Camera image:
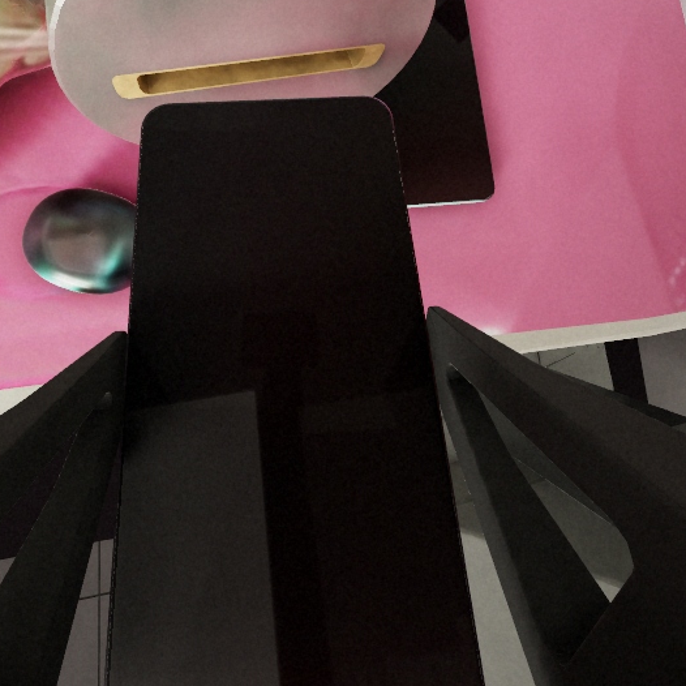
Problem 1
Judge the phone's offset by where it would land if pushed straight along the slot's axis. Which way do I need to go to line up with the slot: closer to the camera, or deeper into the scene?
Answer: Deeper into the scene.
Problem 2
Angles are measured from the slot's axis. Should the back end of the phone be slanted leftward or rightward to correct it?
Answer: It should be slanted rightward.
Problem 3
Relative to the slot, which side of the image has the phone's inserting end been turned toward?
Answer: Right
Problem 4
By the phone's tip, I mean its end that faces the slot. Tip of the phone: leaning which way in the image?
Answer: Right
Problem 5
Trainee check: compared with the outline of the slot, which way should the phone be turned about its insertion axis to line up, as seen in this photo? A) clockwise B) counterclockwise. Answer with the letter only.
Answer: A
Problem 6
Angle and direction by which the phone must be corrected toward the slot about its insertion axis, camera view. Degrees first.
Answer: 7° clockwise
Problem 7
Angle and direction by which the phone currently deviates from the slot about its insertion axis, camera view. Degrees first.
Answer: 7° counterclockwise
